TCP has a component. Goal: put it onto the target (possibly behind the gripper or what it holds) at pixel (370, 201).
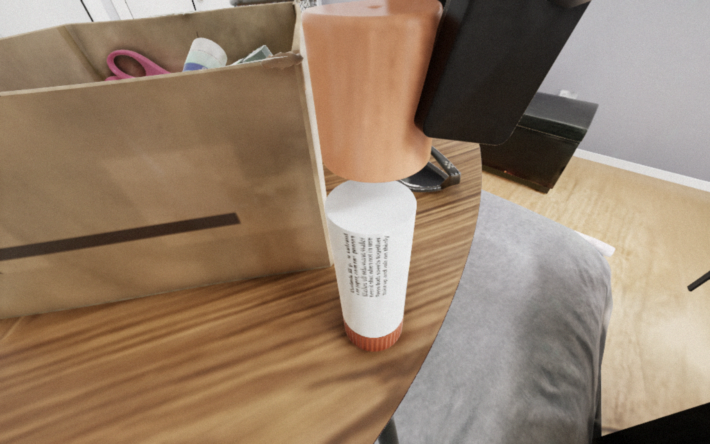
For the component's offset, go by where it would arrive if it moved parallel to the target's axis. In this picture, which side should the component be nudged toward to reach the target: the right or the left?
It should be nudged toward the left.
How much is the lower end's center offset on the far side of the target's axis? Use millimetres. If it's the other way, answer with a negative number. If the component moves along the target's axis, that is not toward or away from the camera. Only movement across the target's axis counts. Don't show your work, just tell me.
1
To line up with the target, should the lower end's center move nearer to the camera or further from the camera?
nearer
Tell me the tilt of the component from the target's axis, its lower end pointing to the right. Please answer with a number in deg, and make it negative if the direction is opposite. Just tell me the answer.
-1
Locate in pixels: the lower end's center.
(375, 152)
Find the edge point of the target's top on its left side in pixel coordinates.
(324, 202)
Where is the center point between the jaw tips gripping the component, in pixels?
(426, 111)
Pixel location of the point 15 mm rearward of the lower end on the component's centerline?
(375, 91)
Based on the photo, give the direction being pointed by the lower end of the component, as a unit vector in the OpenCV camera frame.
[0.05, 0.72, 0.69]
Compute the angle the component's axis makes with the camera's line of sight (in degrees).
61
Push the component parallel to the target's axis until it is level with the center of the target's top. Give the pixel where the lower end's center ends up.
(375, 199)
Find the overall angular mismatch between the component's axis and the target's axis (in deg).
1
